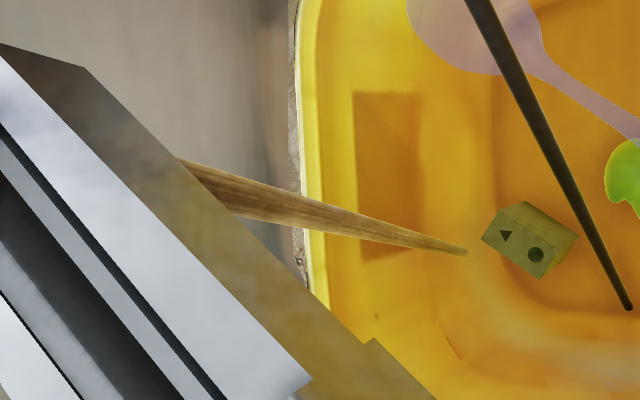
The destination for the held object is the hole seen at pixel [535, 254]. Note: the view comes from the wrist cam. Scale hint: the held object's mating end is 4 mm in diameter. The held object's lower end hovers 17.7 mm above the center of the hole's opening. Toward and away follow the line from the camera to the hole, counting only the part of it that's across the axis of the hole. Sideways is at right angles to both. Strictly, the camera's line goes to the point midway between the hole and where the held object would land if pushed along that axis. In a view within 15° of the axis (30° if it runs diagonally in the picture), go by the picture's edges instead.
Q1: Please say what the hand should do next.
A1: Swing the held object's back end 8.5° toward the bottom of the picture and 9.8° to the far side, pivoting on its leading end. Move the held object 12.4 mm toward the bottom of the picture and 16.2 mm to the near side. Then guide it straight in.

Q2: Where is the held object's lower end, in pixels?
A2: (464, 252)

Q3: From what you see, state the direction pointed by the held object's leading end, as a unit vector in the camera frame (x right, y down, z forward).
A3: [0.42, 0.13, 0.90]

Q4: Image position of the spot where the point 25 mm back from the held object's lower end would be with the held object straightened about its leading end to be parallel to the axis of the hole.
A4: (439, 264)

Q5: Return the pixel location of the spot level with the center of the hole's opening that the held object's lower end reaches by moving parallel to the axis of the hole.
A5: (479, 245)

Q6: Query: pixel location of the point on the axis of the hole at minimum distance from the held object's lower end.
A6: (523, 262)

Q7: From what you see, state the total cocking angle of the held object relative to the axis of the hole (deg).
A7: 12.9
